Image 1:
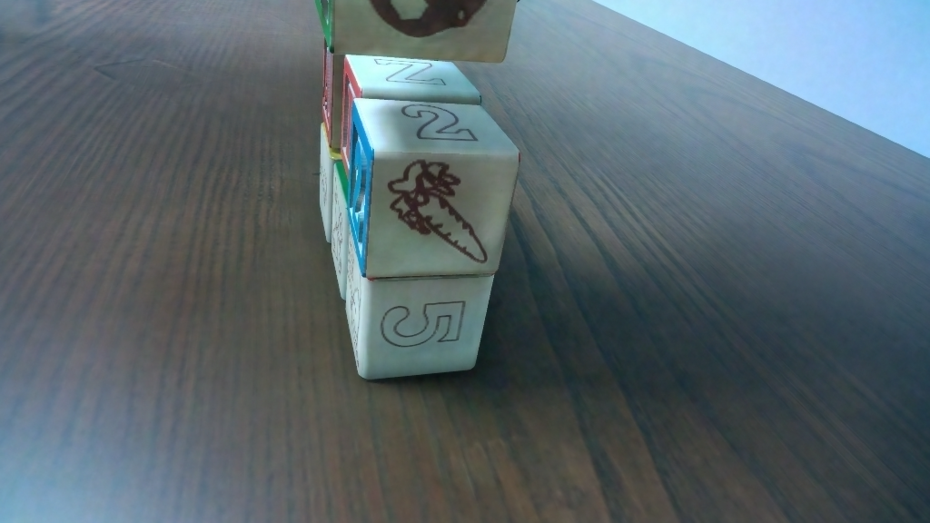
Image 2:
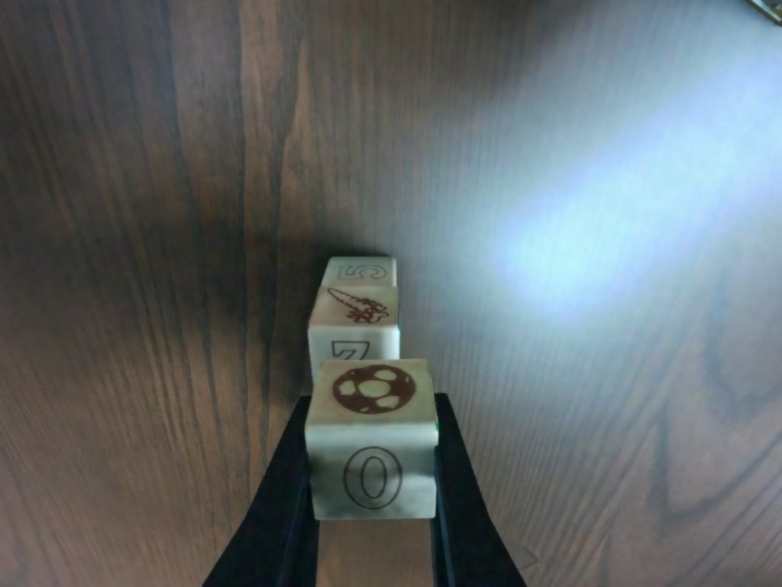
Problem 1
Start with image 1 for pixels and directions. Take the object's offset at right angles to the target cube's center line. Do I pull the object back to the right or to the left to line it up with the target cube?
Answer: right
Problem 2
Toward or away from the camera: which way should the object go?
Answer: Away from the camera
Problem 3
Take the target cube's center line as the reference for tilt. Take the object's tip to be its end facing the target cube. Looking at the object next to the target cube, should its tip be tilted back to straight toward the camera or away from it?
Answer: Its tip should be tilted back toward the camera.
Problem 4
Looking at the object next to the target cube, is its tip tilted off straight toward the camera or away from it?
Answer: Its tip is tilted off away from the camera.
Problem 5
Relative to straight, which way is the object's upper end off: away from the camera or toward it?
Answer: Its upper end is off toward the camera.
